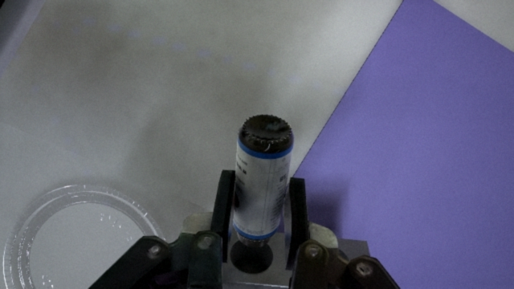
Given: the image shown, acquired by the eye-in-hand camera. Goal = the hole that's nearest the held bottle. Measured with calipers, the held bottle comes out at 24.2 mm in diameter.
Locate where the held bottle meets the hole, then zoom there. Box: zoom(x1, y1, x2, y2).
zoom(100, 29, 360, 289)
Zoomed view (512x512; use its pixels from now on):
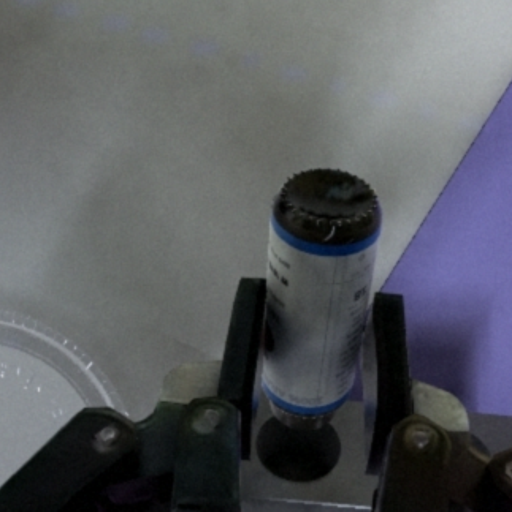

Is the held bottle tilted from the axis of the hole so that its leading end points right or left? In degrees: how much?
0 degrees

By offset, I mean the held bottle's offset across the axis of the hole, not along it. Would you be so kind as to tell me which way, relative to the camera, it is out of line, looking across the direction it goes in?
Toward the camera

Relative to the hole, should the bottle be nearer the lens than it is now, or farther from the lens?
Farther

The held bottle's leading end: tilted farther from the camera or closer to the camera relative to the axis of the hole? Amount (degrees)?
farther, 2 degrees

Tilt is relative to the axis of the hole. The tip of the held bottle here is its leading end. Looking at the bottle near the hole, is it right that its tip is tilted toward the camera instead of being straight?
No
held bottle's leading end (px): (304, 402)
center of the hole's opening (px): (298, 444)
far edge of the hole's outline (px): (302, 411)
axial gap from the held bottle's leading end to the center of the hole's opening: 23.4 mm
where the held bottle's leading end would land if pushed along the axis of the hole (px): (296, 455)
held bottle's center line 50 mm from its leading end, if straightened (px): (322, 260)
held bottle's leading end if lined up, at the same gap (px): (305, 392)
